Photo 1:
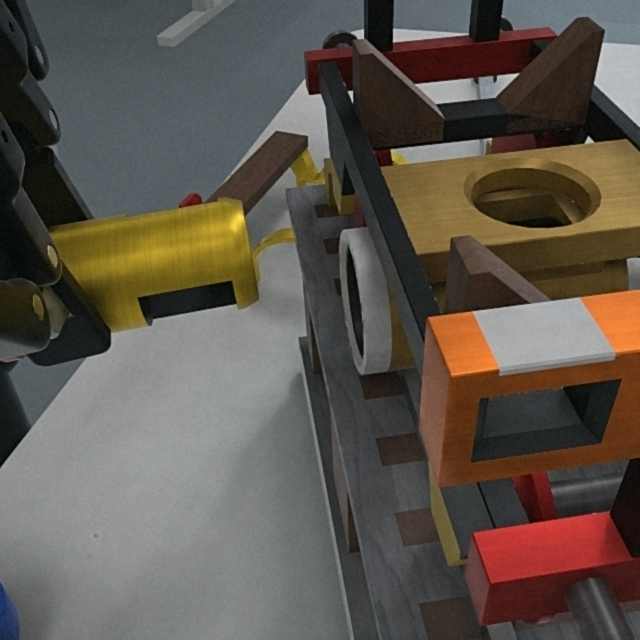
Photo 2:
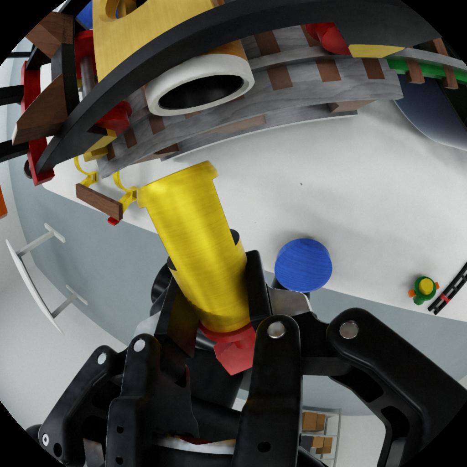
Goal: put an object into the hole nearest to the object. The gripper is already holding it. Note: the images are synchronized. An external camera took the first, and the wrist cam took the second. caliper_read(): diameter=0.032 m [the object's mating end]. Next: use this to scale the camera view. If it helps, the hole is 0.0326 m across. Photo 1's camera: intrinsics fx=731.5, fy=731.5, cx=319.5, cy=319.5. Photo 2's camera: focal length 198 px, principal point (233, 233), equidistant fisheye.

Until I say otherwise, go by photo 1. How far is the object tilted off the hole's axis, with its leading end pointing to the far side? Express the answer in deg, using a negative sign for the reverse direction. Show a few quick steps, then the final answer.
If it were straight, the object would be seen about 91° from end-on
It's seen about 89° from end-on
Its back end leans 91 - 89 = 2° to the near side, so its leading end points to the far side
Answer: 2
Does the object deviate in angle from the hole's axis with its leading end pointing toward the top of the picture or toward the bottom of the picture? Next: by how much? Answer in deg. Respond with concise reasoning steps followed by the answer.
Leading end at (250, 250)
30 mm back along its center line: (145, 269)
If it were straight, that would be at (144, 264)
The difference has a component of 4.5 px toward the bottom of the picture
At about 3.57 px/mm, that's 4.5 / 3.57 = 1.3 mm
Its back end leans asin(1.3 / 30) = 2° that way, so its leading end points toward the top of the picture
Answer: 2° up
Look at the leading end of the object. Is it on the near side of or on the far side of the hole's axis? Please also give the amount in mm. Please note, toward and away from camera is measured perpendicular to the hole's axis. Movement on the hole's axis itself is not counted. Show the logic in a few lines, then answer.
Photo 1: leading end at (250, 250), hole at (352, 301)
Photo 2: leading end at (172, 173), hole at (201, 95)
Let g be the gap along the axis, d the offset away from photo 1's camera, and s the offset downward in photo 1
s ≈ -18.3 mm
In photo 1 it looks 26.7 mm out along the axis: 0.99 g + 0.12 d + 0.01 s = 26.7
In photo 2 it looks -18.4 mm across the axis (right is positive): -0.52 d + 0.86 s = -18.4
Solving: g = 26.5 mm, d = 5.1 mm
Answer: 5.1 mm to the far side
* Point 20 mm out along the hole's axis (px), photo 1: (281, 311)
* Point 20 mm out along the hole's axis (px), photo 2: (215, 142)
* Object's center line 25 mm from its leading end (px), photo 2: (196, 233)
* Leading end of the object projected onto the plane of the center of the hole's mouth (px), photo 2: (152, 108)
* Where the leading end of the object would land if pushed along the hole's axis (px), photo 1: (341, 238)
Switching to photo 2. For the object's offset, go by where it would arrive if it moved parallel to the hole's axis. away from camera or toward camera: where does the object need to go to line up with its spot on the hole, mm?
away from camera, 2.6 mm
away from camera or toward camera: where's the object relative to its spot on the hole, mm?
toward camera, 2.6 mm
